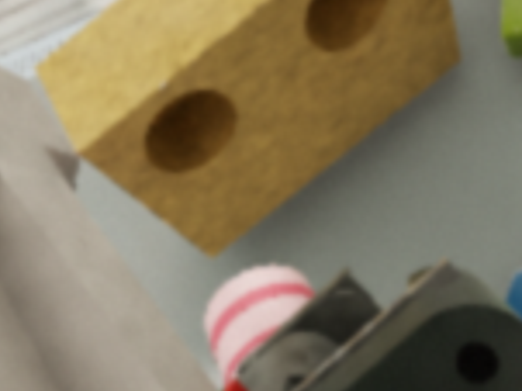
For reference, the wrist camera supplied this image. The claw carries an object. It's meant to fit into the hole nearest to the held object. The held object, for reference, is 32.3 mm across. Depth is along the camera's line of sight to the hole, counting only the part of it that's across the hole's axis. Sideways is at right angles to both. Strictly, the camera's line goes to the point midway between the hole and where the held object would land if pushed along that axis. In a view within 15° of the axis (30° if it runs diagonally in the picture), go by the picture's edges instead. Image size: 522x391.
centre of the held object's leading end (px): (256, 304)
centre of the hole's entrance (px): (192, 132)
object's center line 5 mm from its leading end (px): (262, 317)
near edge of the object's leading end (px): (234, 273)
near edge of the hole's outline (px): (171, 100)
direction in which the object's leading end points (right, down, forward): [-0.31, -0.52, 0.79]
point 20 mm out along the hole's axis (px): (216, 166)
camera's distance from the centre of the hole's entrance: 22.2 cm
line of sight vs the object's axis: 50°
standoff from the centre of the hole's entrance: 75 mm
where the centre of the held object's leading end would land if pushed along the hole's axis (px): (155, 146)
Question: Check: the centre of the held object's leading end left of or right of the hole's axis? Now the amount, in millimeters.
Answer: left, 14 mm
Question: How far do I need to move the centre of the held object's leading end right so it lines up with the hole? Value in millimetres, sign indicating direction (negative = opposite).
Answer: 14
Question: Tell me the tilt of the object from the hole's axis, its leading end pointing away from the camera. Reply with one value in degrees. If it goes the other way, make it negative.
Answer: 14
